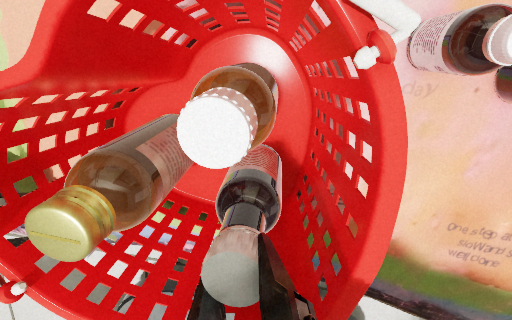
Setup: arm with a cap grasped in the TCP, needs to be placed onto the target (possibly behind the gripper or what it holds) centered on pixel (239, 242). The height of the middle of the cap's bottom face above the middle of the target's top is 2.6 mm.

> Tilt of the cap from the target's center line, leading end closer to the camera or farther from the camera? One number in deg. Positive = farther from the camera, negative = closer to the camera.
4
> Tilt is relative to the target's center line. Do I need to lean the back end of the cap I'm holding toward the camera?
No.
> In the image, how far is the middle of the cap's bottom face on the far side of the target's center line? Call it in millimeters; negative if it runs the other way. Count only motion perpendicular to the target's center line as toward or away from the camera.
2.6
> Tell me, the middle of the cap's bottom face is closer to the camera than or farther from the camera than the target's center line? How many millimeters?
Farther, 2.6 mm
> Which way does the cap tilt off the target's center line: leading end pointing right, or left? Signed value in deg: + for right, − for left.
4
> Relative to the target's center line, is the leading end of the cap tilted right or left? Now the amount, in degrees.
Right, 4°
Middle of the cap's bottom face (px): (242, 251)
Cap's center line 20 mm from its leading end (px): (233, 279)
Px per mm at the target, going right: 1.9
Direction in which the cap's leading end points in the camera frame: [0.16, -0.30, 0.94]
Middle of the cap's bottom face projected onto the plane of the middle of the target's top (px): (243, 247)
